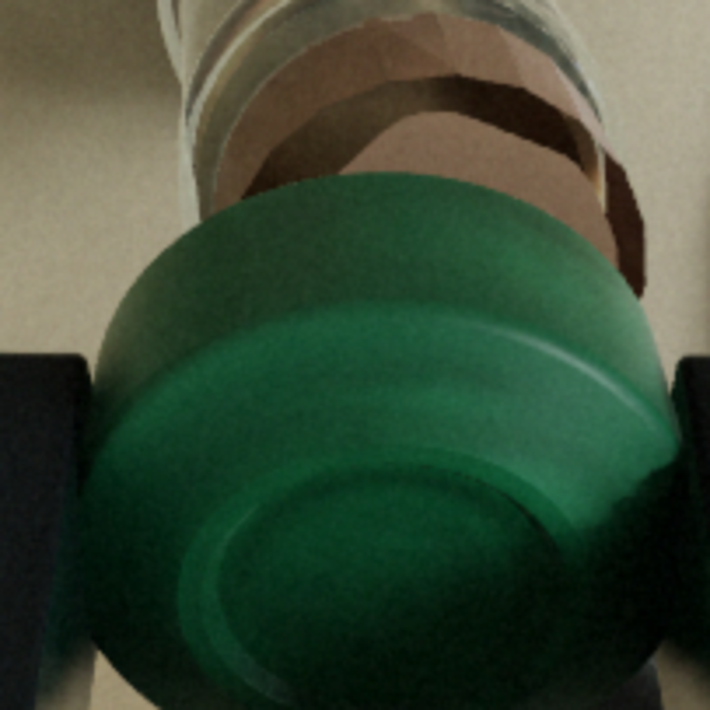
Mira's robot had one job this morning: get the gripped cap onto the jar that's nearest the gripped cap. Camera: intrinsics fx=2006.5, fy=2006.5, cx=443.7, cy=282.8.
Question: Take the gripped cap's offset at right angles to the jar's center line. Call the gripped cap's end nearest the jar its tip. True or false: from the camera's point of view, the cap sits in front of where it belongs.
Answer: True
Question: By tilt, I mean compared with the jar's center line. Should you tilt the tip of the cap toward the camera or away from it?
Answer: away
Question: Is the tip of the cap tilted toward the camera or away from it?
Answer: toward
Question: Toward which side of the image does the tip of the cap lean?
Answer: Right
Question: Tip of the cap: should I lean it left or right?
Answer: Left.
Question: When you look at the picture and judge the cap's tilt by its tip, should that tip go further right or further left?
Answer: The tip should go further left.
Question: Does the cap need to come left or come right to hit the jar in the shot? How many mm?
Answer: Right, 7 mm
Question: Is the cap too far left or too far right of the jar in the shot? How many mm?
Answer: Left, 7 mm
